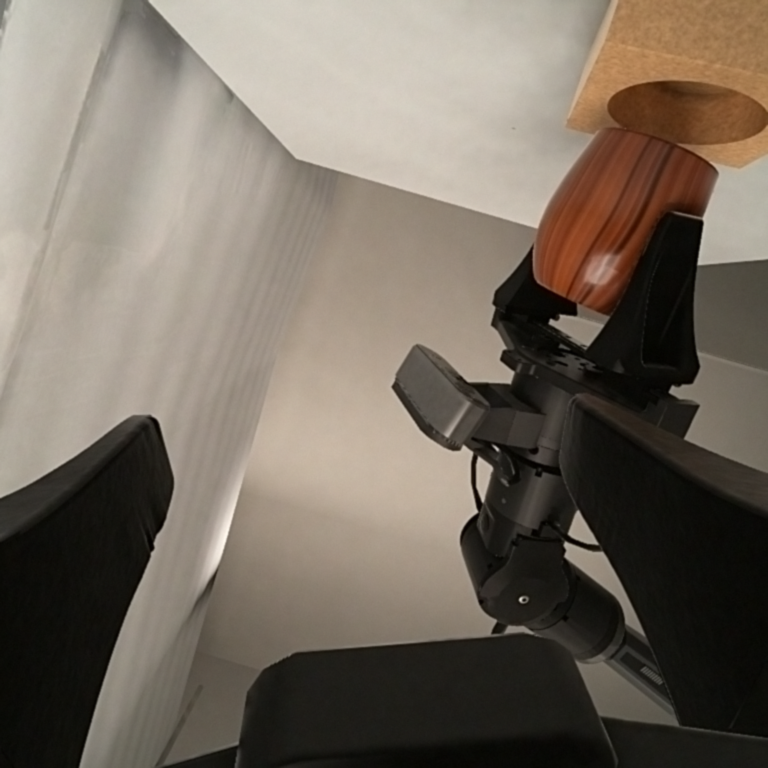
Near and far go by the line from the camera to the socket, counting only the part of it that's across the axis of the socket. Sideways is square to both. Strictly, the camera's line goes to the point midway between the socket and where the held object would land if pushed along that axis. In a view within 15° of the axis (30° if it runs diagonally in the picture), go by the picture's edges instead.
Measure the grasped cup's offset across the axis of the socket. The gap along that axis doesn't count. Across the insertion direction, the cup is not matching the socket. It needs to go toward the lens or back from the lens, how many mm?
Back from the lens, 5.4 mm.

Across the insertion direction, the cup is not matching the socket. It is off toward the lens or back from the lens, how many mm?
Toward the lens, 5.4 mm.

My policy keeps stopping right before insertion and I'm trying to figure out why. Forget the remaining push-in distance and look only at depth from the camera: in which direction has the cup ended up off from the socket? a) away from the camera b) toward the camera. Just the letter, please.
b

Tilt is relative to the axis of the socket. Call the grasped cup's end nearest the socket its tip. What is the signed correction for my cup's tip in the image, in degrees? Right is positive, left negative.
-10°

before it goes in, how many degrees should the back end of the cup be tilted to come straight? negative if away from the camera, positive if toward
+7°

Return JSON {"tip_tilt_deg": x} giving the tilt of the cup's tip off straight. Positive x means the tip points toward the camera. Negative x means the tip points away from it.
{"tip_tilt_deg": 7}

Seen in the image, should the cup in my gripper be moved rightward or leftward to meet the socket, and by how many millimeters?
Rightward, 5.7 mm
